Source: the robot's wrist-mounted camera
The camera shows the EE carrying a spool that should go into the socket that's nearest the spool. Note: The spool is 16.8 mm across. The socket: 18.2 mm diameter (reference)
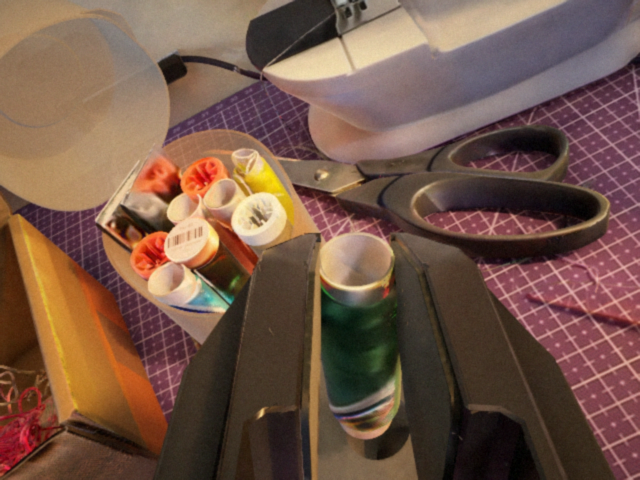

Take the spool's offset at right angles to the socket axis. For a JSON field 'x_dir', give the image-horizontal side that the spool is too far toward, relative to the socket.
right
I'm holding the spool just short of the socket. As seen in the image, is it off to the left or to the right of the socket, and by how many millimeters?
To the right, 1.2 mm
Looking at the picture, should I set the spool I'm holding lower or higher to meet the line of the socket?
higher
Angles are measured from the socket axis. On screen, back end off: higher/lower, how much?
Higher, 8°
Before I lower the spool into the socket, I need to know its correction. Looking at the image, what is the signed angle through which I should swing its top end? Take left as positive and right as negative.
15°
